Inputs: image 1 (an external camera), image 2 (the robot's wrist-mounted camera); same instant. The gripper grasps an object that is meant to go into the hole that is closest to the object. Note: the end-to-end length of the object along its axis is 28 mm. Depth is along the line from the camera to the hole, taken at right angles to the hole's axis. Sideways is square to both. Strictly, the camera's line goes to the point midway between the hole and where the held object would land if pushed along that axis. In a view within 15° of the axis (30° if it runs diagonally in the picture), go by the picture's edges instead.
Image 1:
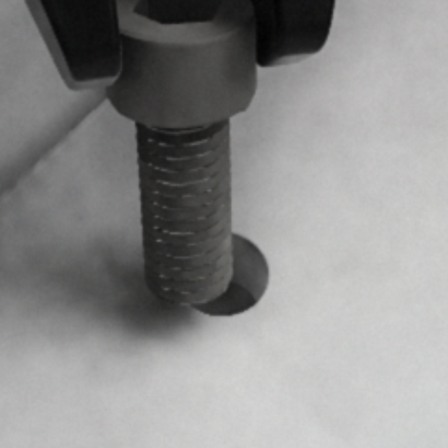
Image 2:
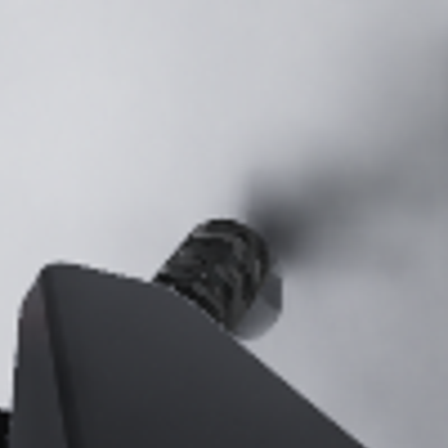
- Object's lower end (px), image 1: (188, 278)
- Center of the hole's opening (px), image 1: (221, 272)
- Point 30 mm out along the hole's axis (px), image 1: (232, 71)
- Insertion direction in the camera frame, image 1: [0.01, 0.68, 0.73]
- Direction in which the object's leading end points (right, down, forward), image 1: [0.04, 0.89, 0.45]
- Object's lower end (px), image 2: (227, 258)
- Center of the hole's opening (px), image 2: (240, 291)
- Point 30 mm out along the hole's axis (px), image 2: (14, 373)
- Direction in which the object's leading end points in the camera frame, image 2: [0.34, -0.24, 0.91]
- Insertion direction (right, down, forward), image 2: [0.59, -0.01, 0.81]
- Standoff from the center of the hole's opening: 3 mm
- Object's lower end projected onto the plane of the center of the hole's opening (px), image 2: (246, 251)
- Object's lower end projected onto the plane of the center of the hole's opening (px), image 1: (188, 295)
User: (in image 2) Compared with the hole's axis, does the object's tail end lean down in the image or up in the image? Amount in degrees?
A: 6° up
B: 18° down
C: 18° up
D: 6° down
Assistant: B
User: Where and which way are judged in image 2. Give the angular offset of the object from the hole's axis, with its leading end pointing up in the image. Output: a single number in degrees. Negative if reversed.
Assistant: 18
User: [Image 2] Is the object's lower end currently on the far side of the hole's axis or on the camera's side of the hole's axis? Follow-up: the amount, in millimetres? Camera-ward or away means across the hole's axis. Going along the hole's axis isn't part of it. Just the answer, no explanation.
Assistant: 2 mm to the camera's side
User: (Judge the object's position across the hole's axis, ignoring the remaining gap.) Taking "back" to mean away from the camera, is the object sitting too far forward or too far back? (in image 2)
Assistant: too far forward
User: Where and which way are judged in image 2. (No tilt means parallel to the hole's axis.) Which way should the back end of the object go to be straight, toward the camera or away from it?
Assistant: Away from the camera, by 9°.
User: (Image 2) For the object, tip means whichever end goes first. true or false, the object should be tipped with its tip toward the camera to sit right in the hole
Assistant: true
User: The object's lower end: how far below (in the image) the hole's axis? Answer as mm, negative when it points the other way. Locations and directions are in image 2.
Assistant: -3
